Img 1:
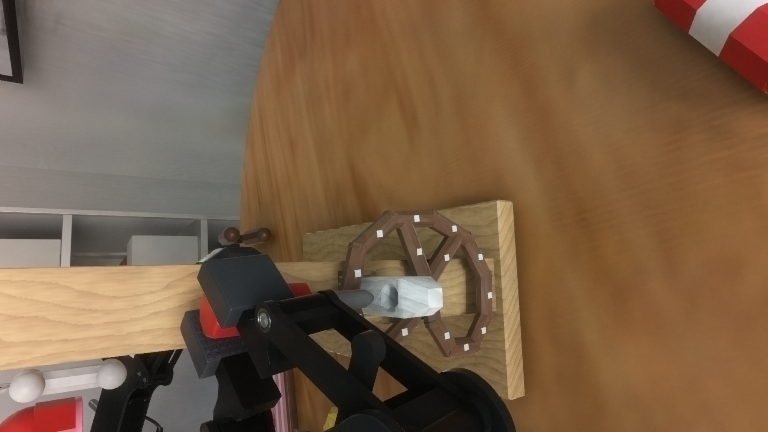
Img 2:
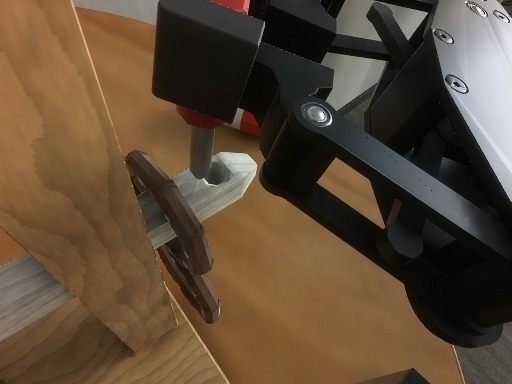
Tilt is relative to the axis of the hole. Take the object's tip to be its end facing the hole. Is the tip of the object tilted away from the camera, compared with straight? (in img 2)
No
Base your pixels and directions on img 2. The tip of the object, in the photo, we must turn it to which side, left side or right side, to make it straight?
right
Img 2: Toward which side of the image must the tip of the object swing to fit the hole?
Right
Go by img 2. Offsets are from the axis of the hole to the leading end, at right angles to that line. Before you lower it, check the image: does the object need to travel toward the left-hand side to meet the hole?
No
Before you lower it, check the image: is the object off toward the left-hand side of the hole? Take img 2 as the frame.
Yes
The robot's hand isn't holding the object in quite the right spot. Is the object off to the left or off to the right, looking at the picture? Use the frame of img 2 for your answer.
It's off to the left.
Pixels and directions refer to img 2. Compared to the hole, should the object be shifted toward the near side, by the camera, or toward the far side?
Toward the far side, 3 mm.
